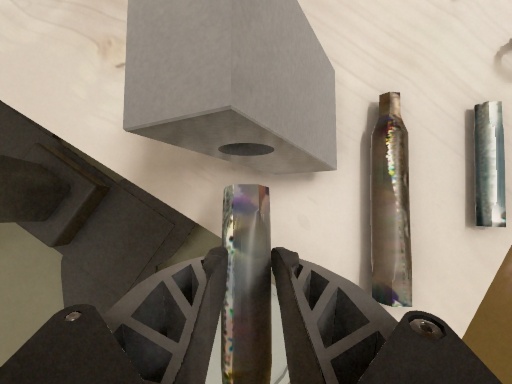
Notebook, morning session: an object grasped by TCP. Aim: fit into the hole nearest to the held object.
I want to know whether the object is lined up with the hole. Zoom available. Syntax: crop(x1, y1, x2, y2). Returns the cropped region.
crop(100, 114, 370, 384)
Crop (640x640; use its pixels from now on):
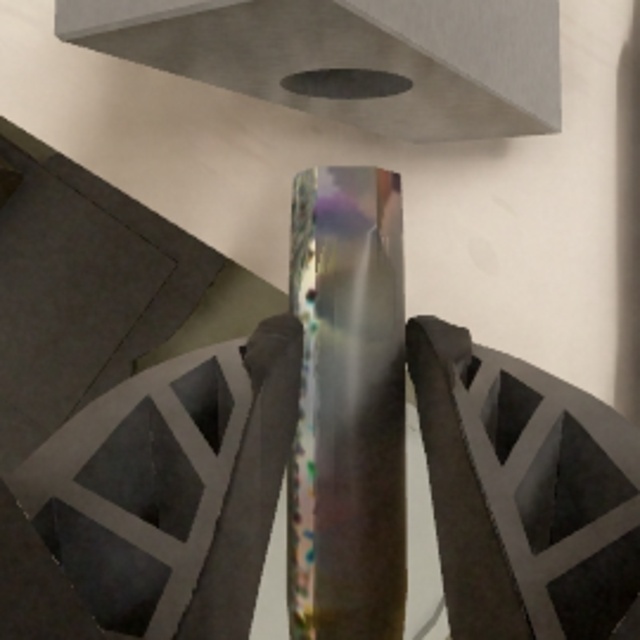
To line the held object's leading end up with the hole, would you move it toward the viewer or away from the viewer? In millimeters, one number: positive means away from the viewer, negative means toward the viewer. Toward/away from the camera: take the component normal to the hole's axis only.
-5.6
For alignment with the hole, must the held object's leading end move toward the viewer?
Yes
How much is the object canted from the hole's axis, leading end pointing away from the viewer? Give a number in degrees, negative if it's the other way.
3
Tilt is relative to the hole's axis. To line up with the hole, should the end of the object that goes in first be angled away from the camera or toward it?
toward
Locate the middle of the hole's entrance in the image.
[347, 85]
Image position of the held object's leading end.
[347, 173]
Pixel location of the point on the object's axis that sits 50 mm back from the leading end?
[347, 483]
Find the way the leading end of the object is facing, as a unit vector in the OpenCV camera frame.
[-0.01, -0.99, 0.13]
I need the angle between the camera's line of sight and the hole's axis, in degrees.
77 degrees
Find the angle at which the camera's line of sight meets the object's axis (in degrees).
82 degrees
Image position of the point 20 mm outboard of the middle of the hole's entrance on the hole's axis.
[346, 208]
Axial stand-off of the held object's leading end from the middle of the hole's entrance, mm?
13.9 mm
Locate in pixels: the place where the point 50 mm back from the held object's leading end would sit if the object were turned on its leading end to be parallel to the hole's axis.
[346, 478]
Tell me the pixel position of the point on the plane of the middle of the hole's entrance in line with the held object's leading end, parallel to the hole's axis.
[347, 92]
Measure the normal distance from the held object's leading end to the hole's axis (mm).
5.6 mm
